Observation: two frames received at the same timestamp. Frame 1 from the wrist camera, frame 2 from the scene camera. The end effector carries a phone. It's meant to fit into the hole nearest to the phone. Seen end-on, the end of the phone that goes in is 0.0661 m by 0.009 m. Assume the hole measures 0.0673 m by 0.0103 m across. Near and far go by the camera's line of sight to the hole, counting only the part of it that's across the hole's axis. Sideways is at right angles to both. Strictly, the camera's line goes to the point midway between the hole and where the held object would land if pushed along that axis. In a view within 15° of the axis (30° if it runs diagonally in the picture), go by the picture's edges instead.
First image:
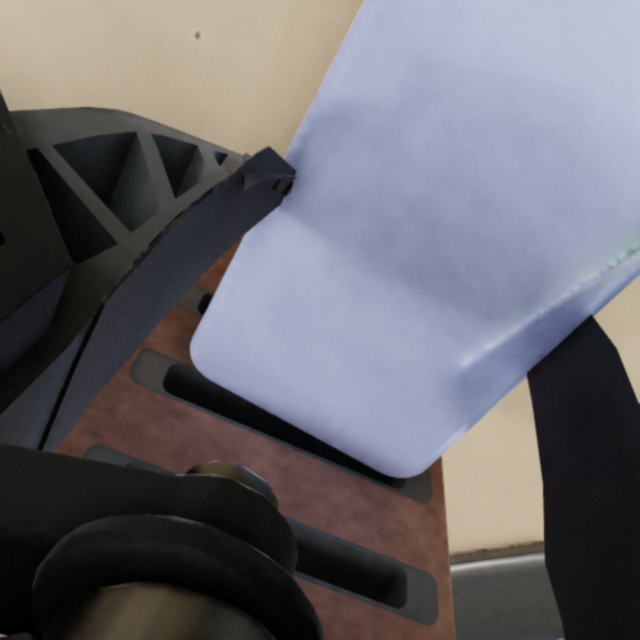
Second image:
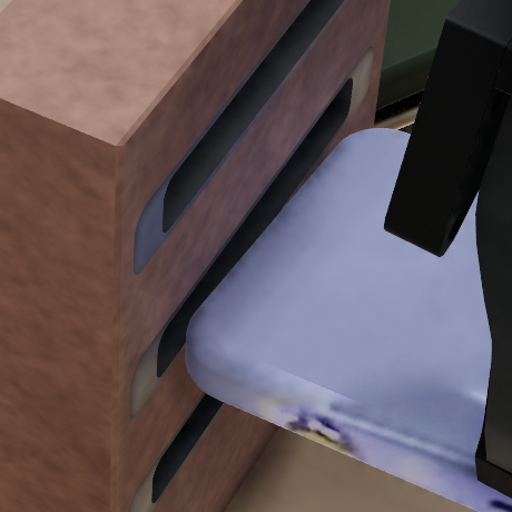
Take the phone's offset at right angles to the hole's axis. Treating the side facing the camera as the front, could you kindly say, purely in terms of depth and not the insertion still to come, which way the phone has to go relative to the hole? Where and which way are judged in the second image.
Toward the front
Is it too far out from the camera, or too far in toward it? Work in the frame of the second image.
Too far out from the camera, 1.0 mm.
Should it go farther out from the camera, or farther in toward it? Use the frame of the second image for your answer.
Farther in toward the camera, 1.0 mm.
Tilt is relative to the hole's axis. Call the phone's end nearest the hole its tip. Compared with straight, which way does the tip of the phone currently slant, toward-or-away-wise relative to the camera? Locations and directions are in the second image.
Away from the camera
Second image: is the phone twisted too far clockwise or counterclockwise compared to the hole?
clockwise
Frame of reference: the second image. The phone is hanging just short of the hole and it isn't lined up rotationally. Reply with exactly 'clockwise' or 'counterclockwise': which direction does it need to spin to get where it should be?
counterclockwise
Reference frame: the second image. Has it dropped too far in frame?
Yes
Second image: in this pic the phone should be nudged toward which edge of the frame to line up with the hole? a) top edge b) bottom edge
a
